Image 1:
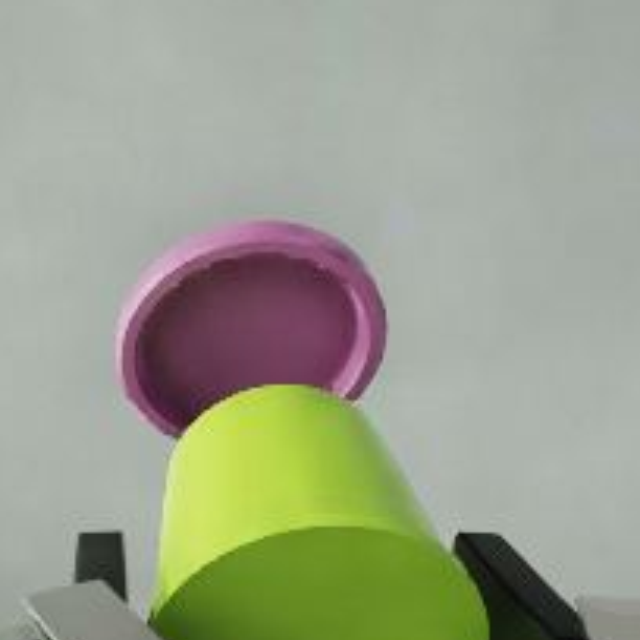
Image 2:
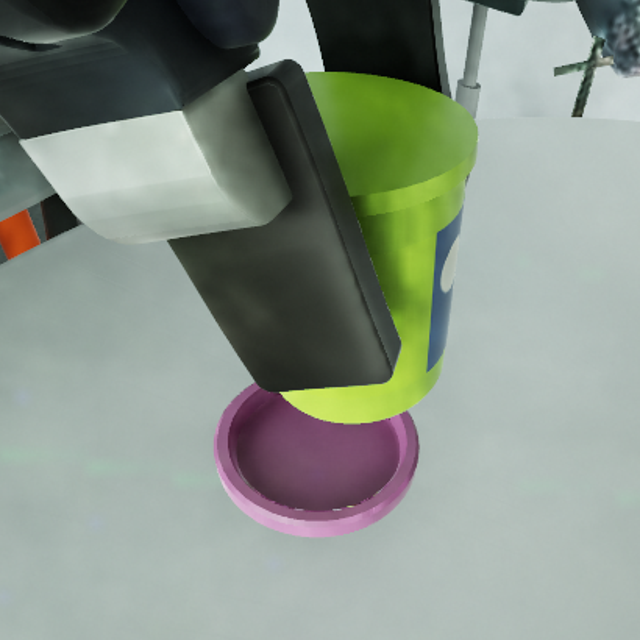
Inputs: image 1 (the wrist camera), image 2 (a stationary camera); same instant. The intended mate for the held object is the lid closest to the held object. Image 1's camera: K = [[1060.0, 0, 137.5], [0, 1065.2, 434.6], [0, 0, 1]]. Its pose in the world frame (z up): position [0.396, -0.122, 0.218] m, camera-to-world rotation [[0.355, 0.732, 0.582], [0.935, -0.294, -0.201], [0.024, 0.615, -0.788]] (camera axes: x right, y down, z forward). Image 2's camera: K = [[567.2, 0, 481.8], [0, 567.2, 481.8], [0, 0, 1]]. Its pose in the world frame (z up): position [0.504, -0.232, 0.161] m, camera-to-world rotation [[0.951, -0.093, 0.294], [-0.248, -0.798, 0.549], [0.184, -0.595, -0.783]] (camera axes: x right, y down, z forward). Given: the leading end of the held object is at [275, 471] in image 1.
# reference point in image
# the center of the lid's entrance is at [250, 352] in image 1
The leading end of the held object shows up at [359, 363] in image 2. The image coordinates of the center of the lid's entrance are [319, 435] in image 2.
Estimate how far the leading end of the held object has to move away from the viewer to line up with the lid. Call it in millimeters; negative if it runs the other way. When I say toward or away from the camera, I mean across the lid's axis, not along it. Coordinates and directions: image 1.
-9.4
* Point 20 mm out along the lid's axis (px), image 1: [263, 416]
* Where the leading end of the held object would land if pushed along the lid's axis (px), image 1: [260, 391]
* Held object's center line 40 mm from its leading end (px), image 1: [319, 624]
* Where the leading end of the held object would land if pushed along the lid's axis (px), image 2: [358, 436]
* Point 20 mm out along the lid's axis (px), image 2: [315, 374]
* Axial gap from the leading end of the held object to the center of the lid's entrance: 23.7 mm
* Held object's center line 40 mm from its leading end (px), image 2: [334, 164]
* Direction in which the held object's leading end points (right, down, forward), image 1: [-0.04, -0.51, 0.86]

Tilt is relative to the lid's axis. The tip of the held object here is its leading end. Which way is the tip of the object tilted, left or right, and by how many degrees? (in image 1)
Left, 3 degrees

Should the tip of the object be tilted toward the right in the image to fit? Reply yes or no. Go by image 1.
yes

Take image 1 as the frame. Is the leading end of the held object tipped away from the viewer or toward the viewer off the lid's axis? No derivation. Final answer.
Away

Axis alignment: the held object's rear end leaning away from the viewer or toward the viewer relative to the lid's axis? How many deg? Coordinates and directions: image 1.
Toward, 7 deg
